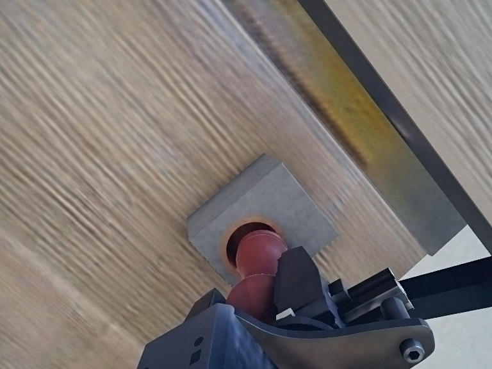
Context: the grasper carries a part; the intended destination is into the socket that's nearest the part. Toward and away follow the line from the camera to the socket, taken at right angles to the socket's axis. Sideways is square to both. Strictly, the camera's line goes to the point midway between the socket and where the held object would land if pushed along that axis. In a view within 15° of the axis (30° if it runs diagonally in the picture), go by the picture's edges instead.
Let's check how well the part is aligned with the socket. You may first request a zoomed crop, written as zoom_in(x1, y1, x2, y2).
zoom_in(190, 200, 350, 360)
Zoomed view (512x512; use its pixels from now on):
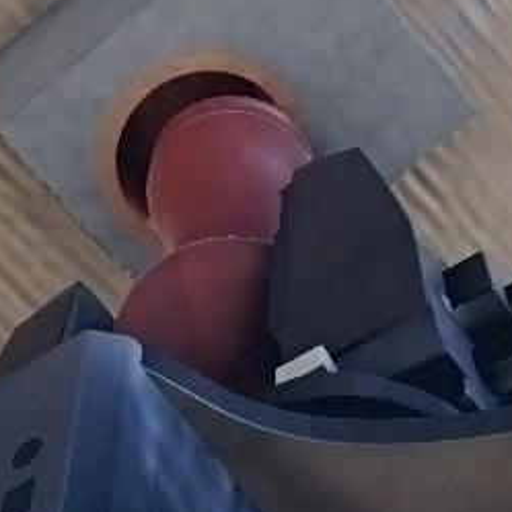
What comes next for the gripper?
Tilt the part's back end 14 degrees right and 3 degrees closer to the camera, pivoting on its leading end. Move the part 2.9 mm left and 1.7 mm closer to the camera. Then slide it straight in.
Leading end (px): [231, 166]
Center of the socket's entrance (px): [205, 157]
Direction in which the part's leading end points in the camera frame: [0.03, -0.33, 0.94]
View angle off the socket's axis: 22 degrees
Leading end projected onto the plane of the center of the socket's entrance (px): [226, 157]
